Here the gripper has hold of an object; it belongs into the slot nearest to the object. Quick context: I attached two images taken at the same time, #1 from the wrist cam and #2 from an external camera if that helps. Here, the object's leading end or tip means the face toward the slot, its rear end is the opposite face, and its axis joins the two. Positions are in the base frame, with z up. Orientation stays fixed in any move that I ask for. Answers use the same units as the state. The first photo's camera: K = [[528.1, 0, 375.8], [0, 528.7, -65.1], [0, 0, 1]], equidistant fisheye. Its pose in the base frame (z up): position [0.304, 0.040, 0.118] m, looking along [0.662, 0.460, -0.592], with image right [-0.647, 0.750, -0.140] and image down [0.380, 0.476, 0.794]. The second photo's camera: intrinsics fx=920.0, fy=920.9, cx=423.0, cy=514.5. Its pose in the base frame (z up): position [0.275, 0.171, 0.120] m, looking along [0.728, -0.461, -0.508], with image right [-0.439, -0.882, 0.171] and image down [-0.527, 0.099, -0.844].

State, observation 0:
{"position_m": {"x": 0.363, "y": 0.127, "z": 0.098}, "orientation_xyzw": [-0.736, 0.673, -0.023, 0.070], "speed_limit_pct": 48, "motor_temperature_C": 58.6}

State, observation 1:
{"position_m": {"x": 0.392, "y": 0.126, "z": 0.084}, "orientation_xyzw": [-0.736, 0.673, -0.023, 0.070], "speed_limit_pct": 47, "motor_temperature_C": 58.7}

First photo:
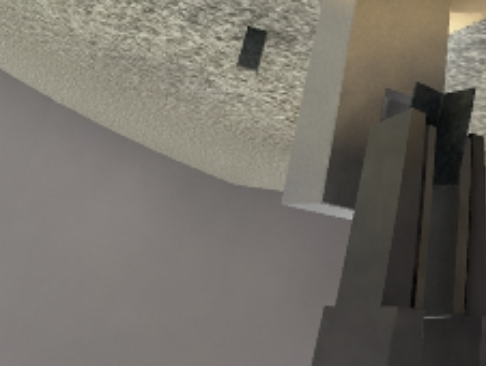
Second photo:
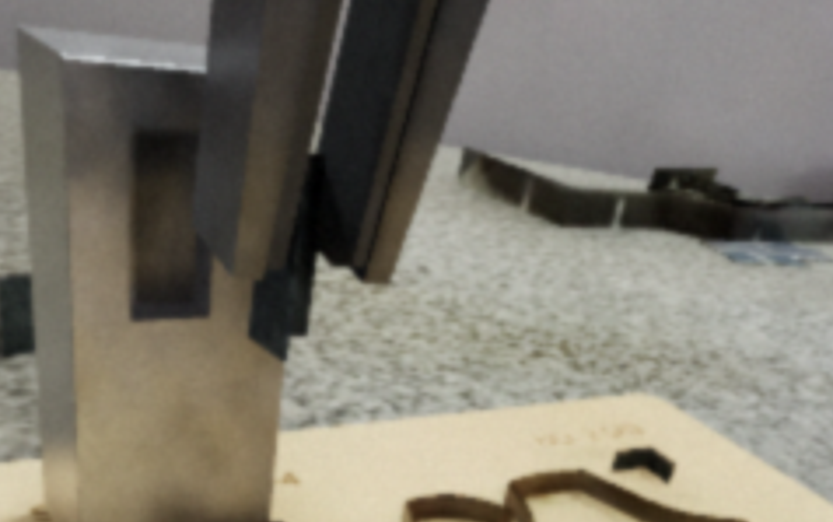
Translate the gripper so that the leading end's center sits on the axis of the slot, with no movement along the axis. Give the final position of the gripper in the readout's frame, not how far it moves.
{"x": 0.391, "y": 0.134, "z": 0.080}
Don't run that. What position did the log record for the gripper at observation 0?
{"x": 0.363, "y": 0.127, "z": 0.098}
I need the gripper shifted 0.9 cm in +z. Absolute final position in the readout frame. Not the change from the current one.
{"x": 0.392, "y": 0.126, "z": 0.093}
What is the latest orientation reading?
[-0.736, 0.673, -0.023, 0.070]
